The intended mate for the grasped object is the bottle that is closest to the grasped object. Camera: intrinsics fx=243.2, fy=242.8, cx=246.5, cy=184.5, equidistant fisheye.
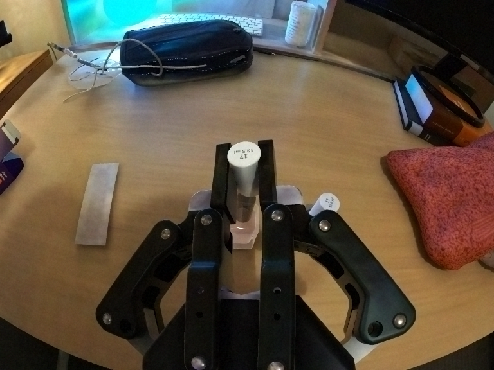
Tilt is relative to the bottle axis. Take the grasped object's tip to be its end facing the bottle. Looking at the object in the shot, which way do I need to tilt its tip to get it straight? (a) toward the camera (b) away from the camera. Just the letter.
a
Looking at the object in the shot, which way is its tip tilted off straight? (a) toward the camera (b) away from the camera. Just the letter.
b
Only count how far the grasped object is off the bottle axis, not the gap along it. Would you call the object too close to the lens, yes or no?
Yes
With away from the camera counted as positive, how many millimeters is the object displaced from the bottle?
-7 mm
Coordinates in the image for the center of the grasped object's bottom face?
(251, 184)
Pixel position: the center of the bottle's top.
(246, 198)
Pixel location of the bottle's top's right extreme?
(256, 200)
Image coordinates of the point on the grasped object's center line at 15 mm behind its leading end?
(247, 168)
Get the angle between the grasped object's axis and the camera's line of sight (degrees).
34
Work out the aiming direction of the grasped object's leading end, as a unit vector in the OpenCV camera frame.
[0.14, 0.55, 0.82]
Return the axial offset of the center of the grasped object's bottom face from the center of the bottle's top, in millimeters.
27
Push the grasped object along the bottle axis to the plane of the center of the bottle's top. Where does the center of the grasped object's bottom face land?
(245, 207)
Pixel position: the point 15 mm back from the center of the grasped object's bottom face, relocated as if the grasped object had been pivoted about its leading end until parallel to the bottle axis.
(254, 167)
